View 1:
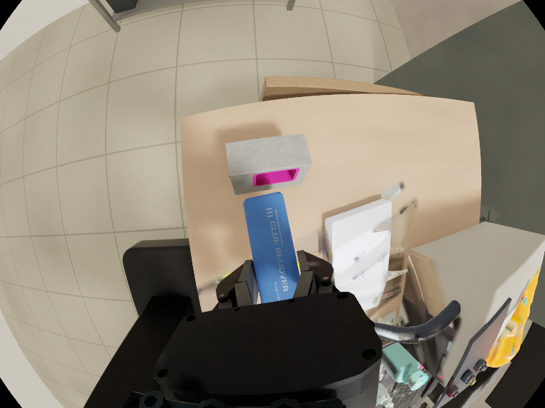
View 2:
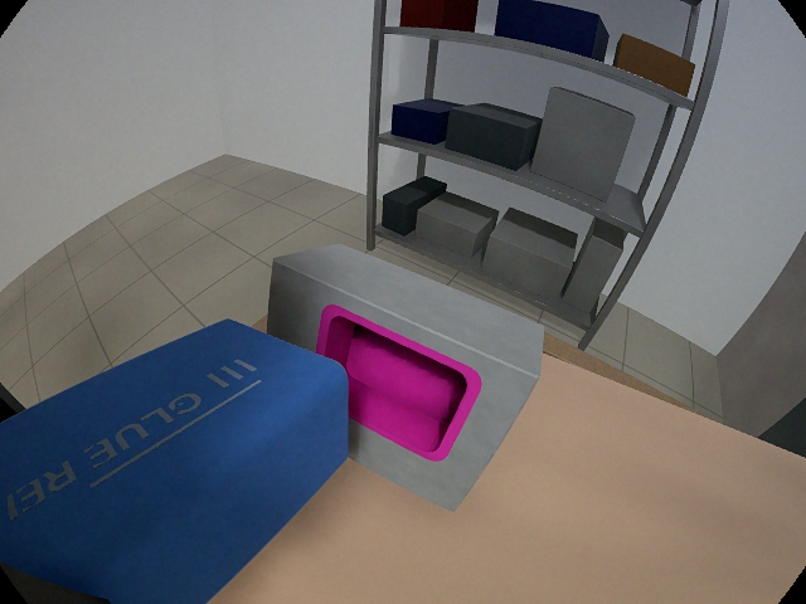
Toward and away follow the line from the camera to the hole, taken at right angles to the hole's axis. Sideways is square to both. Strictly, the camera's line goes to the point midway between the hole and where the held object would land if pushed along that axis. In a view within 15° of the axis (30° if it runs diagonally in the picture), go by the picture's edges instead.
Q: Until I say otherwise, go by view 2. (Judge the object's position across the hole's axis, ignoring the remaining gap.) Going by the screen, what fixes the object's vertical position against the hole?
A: Bring it lower

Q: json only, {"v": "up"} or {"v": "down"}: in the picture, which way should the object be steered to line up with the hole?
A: {"v": "down"}

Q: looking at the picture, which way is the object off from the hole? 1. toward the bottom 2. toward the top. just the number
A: 2

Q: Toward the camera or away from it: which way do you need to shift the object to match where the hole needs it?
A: Toward

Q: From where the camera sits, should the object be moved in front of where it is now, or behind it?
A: in front

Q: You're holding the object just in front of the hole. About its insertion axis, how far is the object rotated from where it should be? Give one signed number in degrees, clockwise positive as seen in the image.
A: -10°
